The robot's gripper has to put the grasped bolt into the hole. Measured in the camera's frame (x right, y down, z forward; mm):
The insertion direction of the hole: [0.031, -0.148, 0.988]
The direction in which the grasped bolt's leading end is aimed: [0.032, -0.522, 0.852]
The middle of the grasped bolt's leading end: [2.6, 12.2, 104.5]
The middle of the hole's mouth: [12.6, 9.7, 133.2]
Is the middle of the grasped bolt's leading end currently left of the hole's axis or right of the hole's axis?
left

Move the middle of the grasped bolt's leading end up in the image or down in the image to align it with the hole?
down

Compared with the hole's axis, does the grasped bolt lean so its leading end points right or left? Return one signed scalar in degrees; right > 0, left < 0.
0

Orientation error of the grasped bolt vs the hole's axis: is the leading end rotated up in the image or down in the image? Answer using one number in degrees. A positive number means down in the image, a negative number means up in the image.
-23
